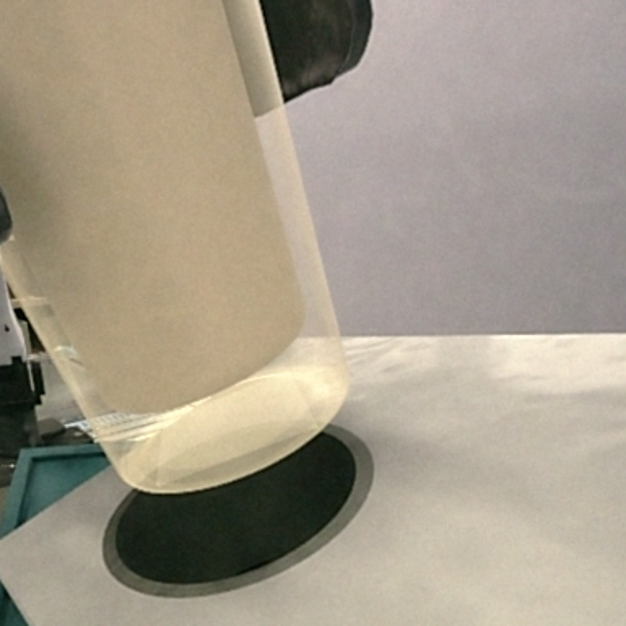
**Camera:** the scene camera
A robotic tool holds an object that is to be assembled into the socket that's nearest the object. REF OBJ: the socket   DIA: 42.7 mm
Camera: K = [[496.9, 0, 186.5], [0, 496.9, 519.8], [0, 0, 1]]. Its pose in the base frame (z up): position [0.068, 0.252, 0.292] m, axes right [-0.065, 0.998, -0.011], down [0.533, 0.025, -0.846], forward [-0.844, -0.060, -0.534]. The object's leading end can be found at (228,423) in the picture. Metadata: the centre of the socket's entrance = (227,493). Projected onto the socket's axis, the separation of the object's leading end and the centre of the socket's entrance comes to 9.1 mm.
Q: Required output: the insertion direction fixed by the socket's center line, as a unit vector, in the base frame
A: [-0.06, 0.36, -0.93]
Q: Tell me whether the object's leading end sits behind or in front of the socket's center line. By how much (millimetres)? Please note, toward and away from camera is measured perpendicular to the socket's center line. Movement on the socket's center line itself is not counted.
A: Behind, 7 mm
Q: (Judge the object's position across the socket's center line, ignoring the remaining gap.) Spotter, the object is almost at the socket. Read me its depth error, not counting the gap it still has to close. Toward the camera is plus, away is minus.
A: -7 mm
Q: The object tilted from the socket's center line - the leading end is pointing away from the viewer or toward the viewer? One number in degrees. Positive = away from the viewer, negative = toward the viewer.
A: 0
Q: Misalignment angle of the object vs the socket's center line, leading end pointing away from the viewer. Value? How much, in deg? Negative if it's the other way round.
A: 0
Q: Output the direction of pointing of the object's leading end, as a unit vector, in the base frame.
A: [-0.06, 0.38, -0.92]
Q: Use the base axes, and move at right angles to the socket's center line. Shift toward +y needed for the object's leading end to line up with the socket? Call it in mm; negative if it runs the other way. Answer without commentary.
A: -3
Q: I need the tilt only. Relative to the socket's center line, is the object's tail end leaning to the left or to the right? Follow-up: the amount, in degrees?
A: Left, 1°
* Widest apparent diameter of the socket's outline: 254 px
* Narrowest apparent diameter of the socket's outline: 133 px
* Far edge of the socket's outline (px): (210,444)
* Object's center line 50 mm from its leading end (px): (83,66)
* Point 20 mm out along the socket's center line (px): (183,389)
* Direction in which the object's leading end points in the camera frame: [0.39, 0.76, 0.52]
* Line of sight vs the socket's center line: 59°
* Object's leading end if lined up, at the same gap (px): (208,449)
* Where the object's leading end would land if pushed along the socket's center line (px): (244,466)
